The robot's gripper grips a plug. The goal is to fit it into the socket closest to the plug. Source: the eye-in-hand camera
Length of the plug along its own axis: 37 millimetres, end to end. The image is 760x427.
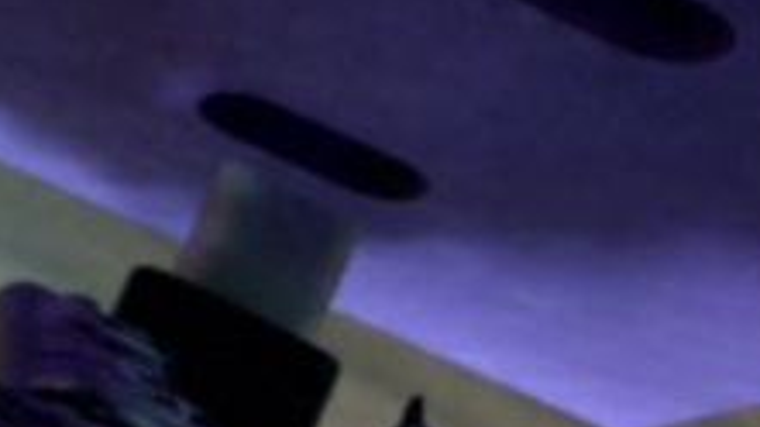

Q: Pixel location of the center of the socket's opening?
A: (313, 147)

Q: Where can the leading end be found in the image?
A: (293, 196)

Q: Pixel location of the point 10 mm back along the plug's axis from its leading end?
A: (212, 374)

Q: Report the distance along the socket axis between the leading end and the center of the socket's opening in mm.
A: 3.7 mm

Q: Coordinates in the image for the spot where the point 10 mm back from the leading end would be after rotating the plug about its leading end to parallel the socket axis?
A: (232, 377)

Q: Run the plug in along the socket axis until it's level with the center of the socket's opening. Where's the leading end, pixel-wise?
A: (315, 132)

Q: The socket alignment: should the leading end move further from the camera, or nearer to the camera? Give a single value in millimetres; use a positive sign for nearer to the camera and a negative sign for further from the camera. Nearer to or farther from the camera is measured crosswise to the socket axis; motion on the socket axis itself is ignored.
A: -2.3

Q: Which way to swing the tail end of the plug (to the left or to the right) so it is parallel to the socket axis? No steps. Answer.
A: Right

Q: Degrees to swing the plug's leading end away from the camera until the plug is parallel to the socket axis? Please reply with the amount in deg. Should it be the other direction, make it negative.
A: 8

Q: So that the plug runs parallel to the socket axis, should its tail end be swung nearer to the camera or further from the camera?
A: Nearer

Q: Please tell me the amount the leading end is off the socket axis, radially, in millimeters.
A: 2.3 mm

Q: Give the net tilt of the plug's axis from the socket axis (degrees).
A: 10°
